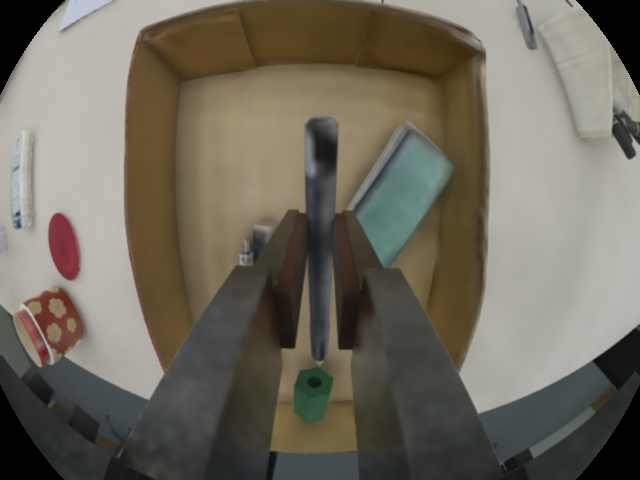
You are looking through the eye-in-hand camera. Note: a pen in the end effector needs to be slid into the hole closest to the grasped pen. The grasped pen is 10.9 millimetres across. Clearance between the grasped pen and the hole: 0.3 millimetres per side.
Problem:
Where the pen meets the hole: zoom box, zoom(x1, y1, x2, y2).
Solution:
zoom(260, 300, 370, 410)
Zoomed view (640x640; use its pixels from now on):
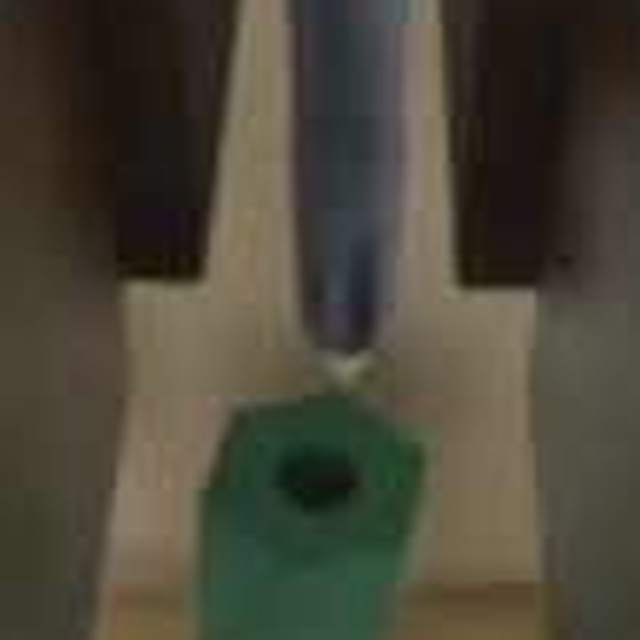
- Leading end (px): (345, 380)
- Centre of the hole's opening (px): (316, 477)
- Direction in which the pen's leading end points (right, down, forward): [0.00, 0.78, 0.62]
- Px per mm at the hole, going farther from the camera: 5.7
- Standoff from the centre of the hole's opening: 29.5 mm
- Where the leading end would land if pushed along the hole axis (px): (327, 498)
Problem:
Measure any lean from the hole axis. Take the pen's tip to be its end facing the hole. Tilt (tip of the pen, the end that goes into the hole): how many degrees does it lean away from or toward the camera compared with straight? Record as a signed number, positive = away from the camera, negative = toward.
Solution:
15°
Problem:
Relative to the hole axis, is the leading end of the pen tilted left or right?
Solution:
Right
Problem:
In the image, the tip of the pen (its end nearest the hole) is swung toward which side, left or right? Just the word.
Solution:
right
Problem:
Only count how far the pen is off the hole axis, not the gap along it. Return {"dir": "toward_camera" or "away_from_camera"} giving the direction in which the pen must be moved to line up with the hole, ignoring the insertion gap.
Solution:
{"dir": "away_from_camera"}
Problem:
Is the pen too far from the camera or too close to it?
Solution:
Too close to the camera, by 3.4 mm.
